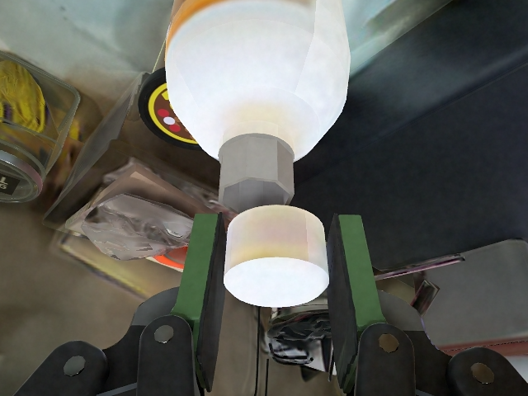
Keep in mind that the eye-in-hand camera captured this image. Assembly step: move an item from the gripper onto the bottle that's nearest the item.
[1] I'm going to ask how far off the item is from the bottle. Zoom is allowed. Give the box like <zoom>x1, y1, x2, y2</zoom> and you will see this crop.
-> <zoom>210, 140, 400, 330</zoom>
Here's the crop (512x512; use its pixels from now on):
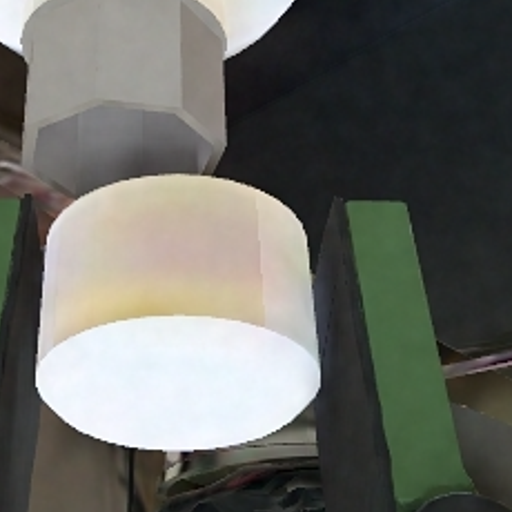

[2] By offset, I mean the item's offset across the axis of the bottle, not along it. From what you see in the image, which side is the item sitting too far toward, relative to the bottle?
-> The right

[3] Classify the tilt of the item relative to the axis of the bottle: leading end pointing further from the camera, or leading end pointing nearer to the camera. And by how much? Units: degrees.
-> Further, 6.3°

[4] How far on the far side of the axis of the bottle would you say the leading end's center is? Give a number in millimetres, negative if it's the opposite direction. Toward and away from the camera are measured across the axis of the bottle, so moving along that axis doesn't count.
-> 2.5

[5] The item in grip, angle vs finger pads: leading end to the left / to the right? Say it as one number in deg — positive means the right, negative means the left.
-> -1.3
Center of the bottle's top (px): [121, 157]
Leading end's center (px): [176, 251]
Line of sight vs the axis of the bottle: 58.6°
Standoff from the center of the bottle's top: 12.4 mm
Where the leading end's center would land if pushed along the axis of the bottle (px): [176, 167]
